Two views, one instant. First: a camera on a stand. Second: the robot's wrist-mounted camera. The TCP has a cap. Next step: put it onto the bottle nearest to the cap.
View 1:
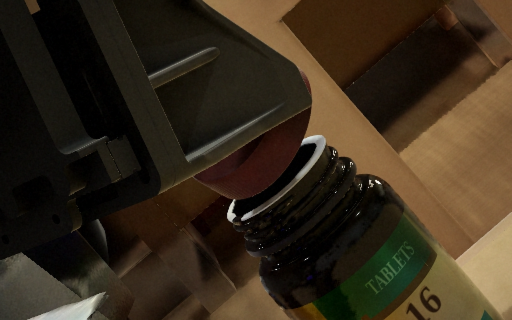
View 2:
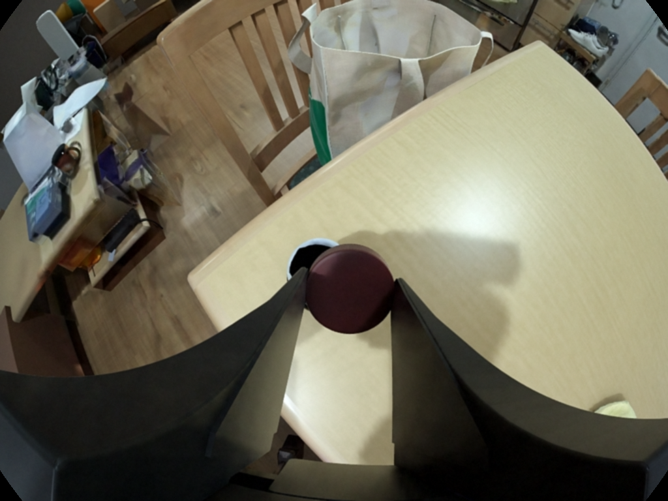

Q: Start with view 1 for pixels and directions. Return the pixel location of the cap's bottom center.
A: [260, 131]

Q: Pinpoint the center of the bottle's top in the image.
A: [275, 177]

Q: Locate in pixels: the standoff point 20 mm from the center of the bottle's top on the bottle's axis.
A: [230, 125]

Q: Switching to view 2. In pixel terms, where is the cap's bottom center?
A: [349, 285]

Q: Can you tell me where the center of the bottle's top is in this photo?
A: [319, 269]

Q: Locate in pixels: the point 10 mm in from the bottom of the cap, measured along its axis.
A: [350, 293]

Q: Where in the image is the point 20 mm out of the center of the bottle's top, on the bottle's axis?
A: [314, 261]

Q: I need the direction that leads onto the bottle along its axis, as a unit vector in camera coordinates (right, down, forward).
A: [0.06, 0.26, 0.96]

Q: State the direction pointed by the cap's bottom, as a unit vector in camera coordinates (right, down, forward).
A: [0.05, -0.21, 0.98]

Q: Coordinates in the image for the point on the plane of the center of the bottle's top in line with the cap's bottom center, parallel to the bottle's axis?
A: [349, 290]

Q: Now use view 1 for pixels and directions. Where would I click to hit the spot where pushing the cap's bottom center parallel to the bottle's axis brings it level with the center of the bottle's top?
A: [301, 178]

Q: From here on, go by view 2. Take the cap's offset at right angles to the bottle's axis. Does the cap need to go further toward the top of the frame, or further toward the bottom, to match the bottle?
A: Further toward the top

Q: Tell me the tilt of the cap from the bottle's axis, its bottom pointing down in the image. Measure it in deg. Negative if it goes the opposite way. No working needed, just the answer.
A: -27

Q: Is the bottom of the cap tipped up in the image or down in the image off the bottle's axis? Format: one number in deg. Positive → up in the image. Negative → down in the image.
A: 27

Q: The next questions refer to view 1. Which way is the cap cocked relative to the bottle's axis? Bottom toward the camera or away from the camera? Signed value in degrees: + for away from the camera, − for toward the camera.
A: 22

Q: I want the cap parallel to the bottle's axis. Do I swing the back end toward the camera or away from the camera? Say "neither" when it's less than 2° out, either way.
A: Away
